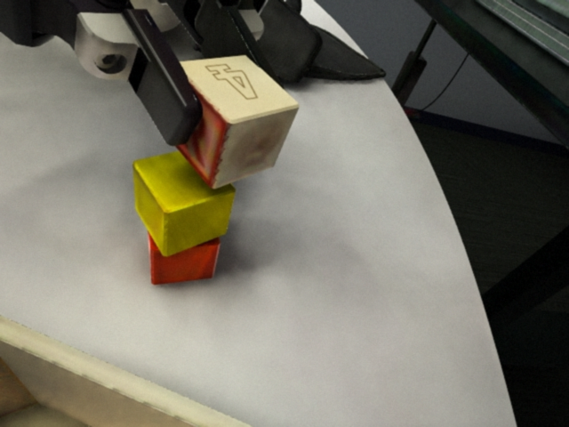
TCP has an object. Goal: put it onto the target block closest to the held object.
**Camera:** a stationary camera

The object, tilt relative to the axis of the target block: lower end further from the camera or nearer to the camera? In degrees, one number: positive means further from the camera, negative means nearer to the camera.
+4
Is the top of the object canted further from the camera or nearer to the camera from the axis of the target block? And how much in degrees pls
Nearer, 4°
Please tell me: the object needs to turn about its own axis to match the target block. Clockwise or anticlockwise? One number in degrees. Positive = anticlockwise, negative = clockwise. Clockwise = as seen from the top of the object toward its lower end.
-6
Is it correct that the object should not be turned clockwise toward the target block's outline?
No
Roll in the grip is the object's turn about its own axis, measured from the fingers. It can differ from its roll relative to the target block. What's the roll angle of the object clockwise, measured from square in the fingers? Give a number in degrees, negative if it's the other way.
0
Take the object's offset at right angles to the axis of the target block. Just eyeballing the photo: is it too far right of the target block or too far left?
It's too far right.
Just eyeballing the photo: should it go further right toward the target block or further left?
It should go further left.
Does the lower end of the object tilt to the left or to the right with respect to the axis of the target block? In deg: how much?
Left, 4°
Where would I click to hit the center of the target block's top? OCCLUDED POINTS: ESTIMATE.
(185, 174)
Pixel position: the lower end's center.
(221, 151)
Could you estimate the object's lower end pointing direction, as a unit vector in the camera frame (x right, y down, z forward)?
[-0.33, 0.61, 0.72]
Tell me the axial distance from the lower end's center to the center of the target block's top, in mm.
14.2 mm
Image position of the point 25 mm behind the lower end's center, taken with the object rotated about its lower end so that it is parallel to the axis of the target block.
(231, 89)
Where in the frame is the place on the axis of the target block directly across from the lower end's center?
(187, 145)
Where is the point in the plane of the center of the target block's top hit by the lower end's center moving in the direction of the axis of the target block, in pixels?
(217, 180)
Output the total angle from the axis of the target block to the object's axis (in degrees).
6°
